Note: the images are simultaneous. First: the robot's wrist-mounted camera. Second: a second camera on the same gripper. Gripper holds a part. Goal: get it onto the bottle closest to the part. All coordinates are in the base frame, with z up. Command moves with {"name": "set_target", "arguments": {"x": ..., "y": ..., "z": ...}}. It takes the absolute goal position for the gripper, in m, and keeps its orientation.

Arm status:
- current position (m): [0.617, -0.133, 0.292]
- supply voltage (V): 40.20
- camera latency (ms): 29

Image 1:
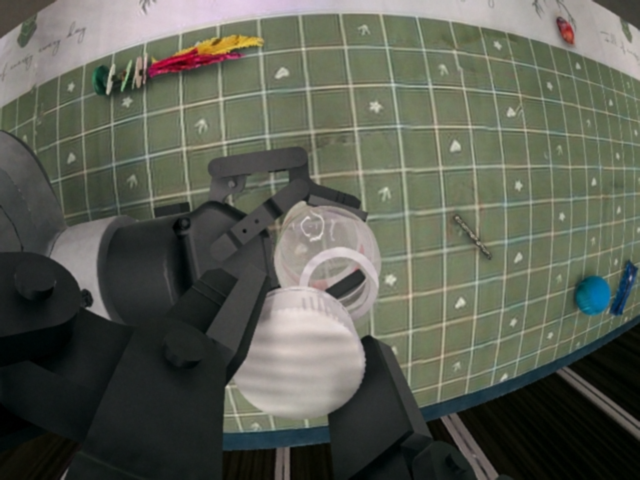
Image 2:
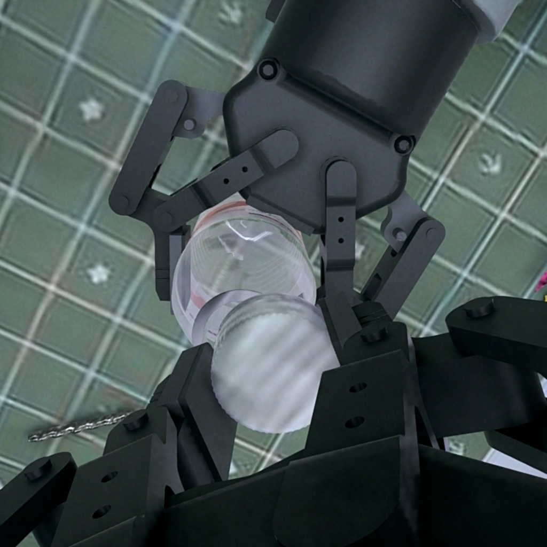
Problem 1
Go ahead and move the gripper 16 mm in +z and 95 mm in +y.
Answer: {"name": "set_target", "arguments": {"x": 0.617, "y": -0.038, "z": 0.308}}
